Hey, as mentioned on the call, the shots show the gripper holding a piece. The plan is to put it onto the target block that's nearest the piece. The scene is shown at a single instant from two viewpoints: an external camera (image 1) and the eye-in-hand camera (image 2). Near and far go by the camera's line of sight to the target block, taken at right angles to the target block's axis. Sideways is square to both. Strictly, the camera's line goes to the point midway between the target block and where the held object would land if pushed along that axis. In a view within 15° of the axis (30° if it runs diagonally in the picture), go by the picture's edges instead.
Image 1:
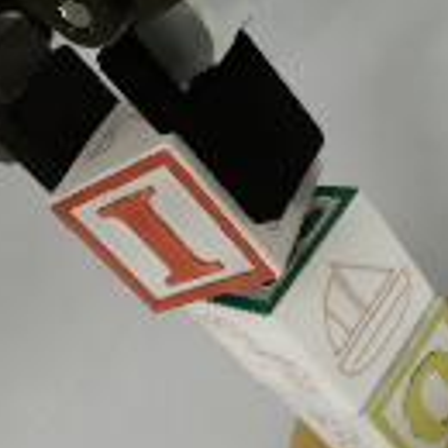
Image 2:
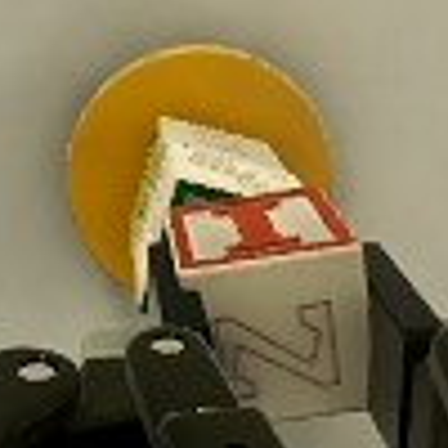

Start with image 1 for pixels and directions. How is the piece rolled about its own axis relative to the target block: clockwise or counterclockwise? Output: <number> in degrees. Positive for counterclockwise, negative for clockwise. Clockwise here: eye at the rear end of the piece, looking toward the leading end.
24.2
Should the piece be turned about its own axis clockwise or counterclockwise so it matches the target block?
Clockwise
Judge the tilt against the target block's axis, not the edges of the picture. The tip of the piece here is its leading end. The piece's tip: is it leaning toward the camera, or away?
toward
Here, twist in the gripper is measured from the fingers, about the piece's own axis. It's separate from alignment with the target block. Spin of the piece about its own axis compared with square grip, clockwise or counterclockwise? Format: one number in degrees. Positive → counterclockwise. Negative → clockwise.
9.0
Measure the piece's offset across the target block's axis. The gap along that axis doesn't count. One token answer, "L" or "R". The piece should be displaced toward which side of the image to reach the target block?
R
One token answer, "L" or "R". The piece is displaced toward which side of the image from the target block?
L
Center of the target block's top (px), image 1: (262, 241)
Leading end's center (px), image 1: (241, 239)
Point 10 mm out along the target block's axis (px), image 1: (229, 204)
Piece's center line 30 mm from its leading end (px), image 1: (136, 120)
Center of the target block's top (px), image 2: (228, 264)
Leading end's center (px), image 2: (250, 267)
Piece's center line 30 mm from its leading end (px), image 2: (281, 342)
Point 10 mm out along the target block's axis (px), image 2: (234, 284)
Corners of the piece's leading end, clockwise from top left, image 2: (163, 207), (318, 182), (335, 325), (186, 347)
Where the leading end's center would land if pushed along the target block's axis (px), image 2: (249, 264)
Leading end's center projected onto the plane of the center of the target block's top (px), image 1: (245, 244)
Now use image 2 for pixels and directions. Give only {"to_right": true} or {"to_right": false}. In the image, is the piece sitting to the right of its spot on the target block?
{"to_right": true}
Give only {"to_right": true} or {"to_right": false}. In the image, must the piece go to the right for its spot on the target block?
{"to_right": false}
